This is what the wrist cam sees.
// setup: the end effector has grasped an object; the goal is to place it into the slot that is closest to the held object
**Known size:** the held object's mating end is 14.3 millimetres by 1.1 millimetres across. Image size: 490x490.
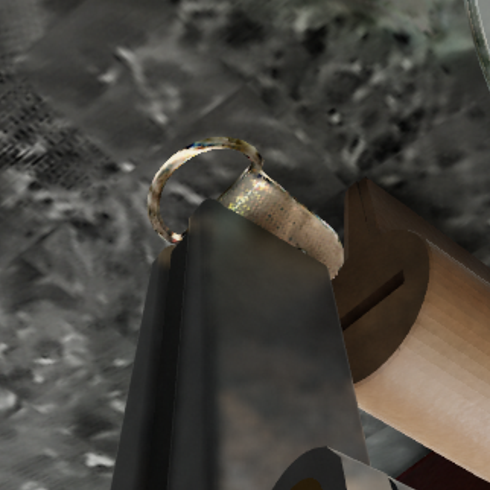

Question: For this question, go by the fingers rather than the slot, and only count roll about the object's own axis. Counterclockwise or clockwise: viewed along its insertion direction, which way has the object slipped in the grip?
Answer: It has slipped counterclockwise in the grip.
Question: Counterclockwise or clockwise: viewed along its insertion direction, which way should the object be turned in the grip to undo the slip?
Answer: It should be turned clockwise in the grip.
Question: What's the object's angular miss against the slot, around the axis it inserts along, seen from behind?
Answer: 12 degrees counterclockwise
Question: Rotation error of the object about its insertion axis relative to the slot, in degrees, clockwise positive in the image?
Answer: -12
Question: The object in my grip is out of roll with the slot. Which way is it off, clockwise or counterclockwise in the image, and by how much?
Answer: Counterclockwise, by 12°.
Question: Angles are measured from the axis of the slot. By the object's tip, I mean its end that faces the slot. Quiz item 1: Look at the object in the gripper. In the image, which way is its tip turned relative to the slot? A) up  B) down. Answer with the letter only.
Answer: B
